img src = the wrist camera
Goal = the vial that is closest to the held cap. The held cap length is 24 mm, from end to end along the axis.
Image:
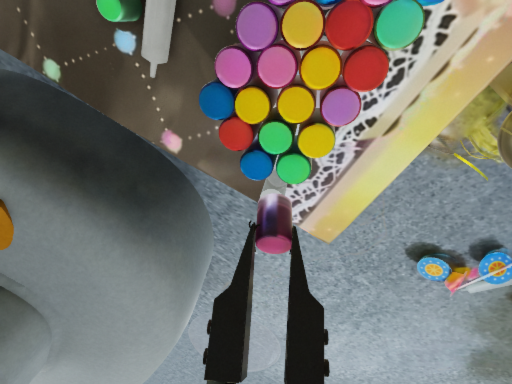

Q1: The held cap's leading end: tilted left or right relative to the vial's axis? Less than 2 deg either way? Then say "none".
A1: Left
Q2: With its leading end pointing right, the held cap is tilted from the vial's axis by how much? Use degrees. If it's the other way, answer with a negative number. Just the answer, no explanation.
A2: -10
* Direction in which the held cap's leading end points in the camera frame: [0.06, -0.75, 0.66]
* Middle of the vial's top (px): (271, 199)
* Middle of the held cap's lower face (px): (274, 204)
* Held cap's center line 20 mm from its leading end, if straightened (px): (268, 228)
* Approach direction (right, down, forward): [0.18, -0.50, 0.85]
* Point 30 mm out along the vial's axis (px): (262, 236)
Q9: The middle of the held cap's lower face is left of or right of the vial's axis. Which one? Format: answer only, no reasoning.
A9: Right
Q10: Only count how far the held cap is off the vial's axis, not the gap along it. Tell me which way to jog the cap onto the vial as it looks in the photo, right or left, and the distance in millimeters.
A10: Left, 2.0 millimeters
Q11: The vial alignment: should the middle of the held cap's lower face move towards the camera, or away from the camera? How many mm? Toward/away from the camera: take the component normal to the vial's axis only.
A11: Away, 0.9 mm
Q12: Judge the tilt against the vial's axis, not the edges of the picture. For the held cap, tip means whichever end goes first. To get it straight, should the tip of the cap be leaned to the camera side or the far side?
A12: Lean it 17° to the far side.
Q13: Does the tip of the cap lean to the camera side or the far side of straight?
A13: It leans to the camera side, by 17°.
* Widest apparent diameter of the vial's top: 24 px
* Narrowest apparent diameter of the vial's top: 20 px
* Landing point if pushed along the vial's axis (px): (276, 198)
